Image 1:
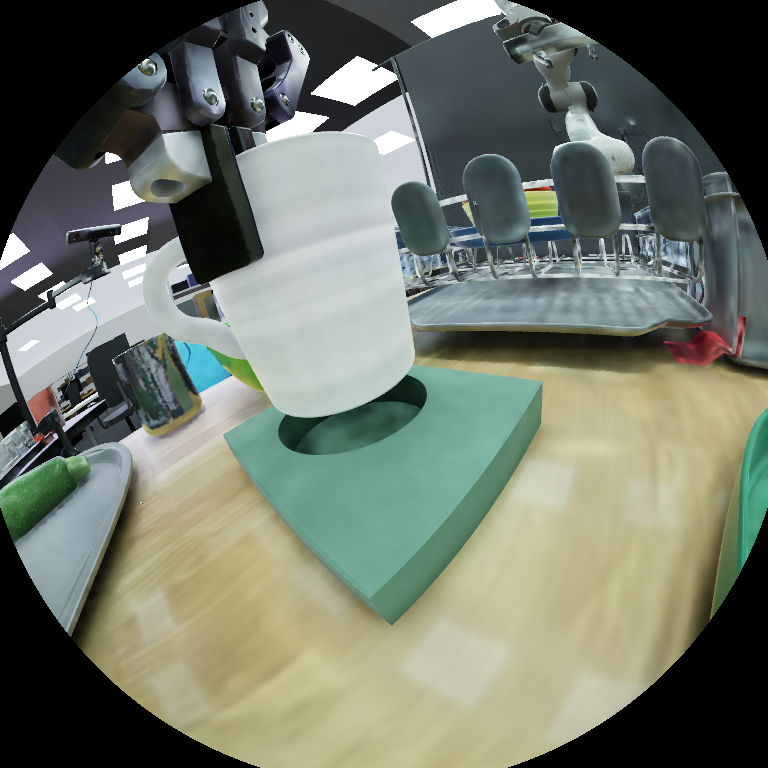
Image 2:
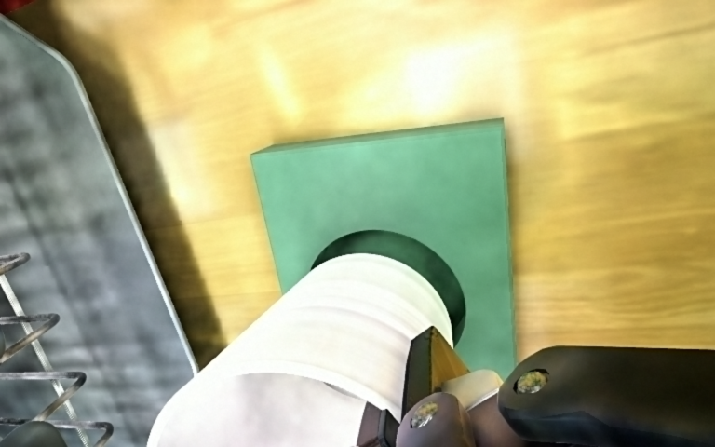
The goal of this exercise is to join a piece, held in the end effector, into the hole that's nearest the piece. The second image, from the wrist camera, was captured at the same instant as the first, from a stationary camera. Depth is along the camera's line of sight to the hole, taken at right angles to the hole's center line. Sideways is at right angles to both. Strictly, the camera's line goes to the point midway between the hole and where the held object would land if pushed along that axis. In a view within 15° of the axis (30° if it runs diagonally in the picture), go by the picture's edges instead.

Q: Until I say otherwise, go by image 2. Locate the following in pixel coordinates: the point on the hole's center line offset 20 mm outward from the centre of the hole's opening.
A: (369, 332)

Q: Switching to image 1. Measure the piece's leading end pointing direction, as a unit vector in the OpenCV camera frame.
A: [0.24, 0.83, 0.51]

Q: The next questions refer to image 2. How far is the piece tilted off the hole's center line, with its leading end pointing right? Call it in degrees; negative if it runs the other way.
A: -2

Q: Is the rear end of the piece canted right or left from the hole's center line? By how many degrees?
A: right, 2°

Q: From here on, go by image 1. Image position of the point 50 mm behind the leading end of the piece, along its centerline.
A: (302, 256)

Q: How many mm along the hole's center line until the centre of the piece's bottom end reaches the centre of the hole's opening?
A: 15.7 mm

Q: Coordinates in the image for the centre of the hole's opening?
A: (350, 405)

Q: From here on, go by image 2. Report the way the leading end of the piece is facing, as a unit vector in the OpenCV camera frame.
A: [0.21, -0.25, 0.95]

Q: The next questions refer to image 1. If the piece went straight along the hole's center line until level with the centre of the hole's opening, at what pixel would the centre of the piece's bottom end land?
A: (351, 402)

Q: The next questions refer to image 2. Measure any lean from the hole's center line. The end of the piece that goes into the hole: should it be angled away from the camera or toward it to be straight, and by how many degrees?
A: Toward the camera, 7°

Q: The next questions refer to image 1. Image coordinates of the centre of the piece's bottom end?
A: (341, 370)

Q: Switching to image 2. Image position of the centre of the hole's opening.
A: (382, 305)

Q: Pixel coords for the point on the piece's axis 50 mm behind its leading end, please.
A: (334, 414)

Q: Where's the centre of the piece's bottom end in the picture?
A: (367, 330)

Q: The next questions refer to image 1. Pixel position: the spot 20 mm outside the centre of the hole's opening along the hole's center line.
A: (336, 363)

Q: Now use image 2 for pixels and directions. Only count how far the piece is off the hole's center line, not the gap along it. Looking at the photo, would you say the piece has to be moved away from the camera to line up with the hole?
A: No

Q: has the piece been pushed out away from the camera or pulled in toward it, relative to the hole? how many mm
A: pushed out away from the camera, 2.9 mm

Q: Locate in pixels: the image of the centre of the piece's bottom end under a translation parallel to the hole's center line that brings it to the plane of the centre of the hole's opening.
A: (377, 309)

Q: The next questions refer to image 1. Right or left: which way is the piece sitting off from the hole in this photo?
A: right

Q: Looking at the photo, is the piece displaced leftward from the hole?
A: No
